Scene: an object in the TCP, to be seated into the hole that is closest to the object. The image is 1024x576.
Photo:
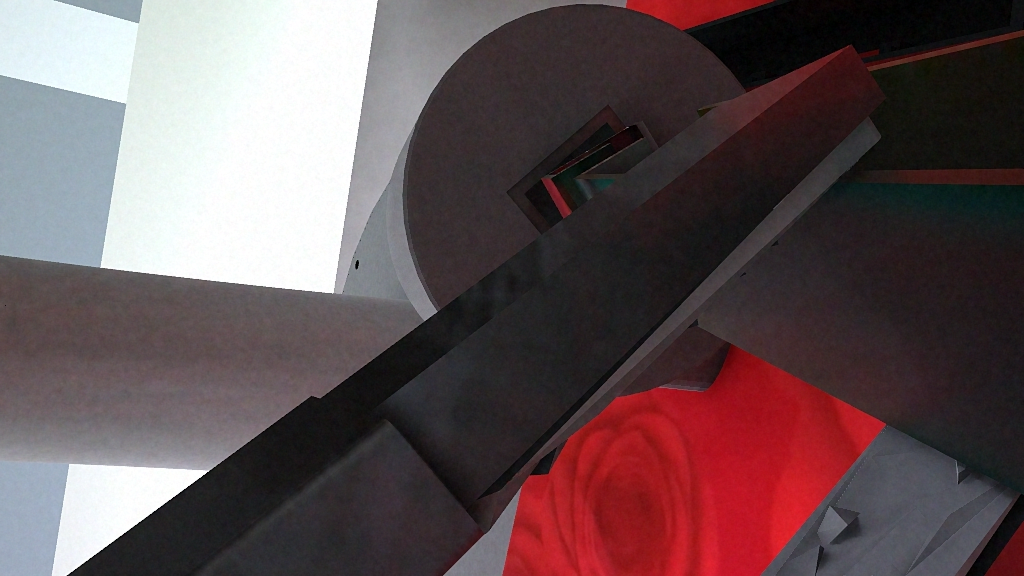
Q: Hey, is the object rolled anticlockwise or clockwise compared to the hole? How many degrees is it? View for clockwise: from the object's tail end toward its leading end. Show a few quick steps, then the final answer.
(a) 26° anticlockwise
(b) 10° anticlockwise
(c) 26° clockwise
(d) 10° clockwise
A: Across its leading end, its midline runs from (588, 150) to (640, 245)
Matched to the hole, that would run from (580, 155) to (647, 239)
So it's rolled about 10° clockwise
Answer: d
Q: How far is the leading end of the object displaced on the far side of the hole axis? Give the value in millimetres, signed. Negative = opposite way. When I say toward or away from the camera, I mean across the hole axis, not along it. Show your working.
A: Leading end at (614, 198), hole at (601, 201)
Gap along the axis ≈ 4.4 mm
Pushed straight in, it lands at (608, 200)
Its miss has a component of 6.9 px further from the camera
Scale that way ≈ 4.28 px/mm
Offset = 6.9 / 4.28 = 1.6 mm
Answer: 1.6
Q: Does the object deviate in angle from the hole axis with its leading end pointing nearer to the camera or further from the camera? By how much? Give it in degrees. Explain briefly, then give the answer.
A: Leading end at (614, 198)
50 mm back along its center line: (689, 206)
If it were straight, that would be at (716, 166)
The difference has a component of 35.8 px nearer to the camera
At about 5.81 px/mm, that's 35.8 / 5.81 = 6.2 mm
Its tail end leans asin(6.2 / 50) = 7° that way, so its leading end points further from the camera
Answer: Further, 7°
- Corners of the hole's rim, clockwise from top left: (523, 193), (606, 122), (675, 208), (595, 280)
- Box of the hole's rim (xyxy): [523, 122, 675, 280]
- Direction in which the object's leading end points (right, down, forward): [-0.12, -0.13, 0.98]
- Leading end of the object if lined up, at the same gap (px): (607, 199)
